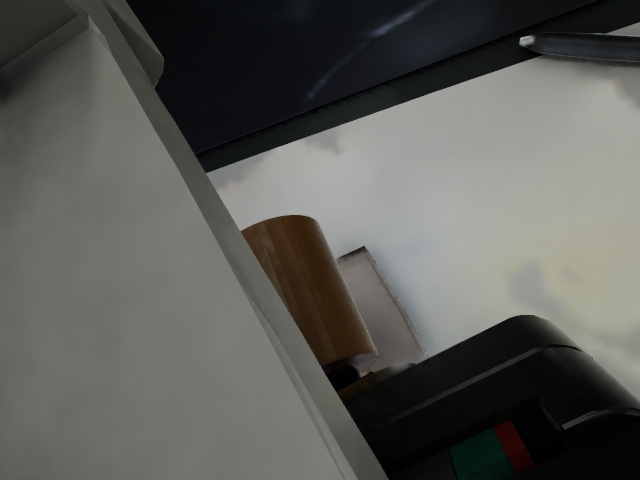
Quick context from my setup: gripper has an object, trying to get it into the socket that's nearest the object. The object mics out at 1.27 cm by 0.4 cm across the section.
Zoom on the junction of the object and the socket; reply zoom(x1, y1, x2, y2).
zoom(230, 280, 400, 450)
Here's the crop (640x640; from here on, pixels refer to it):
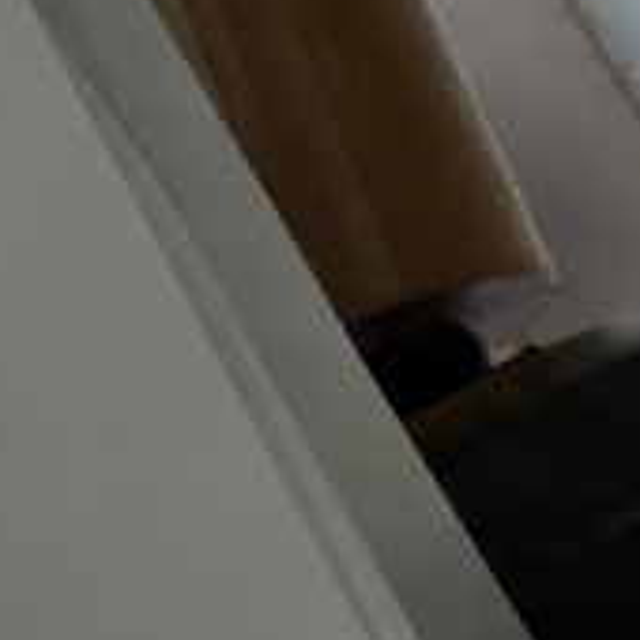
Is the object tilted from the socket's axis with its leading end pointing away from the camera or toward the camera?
Toward
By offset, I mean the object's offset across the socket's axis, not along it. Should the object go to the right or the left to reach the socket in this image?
The left
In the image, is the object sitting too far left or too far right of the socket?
Right
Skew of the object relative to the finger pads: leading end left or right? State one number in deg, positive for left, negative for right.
0
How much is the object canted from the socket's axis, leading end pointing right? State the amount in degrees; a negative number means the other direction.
-1
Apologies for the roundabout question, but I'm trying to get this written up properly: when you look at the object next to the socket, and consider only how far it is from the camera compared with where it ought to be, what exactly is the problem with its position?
It's too close to the camera
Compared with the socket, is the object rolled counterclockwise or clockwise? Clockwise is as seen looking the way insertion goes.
Counterclockwise
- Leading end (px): (394, 363)
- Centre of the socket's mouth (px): (344, 382)
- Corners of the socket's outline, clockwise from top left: (204, 433), (444, 317), (477, 333), (250, 443)
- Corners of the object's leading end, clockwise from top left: (304, 406), (461, 322), (484, 321), (331, 403)
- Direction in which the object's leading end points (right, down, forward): [-0.40, -0.84, 0.38]
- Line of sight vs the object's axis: 81°
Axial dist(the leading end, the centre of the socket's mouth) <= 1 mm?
Yes
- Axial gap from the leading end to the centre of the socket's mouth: 1 mm
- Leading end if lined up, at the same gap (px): (347, 390)
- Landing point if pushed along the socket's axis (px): (391, 355)
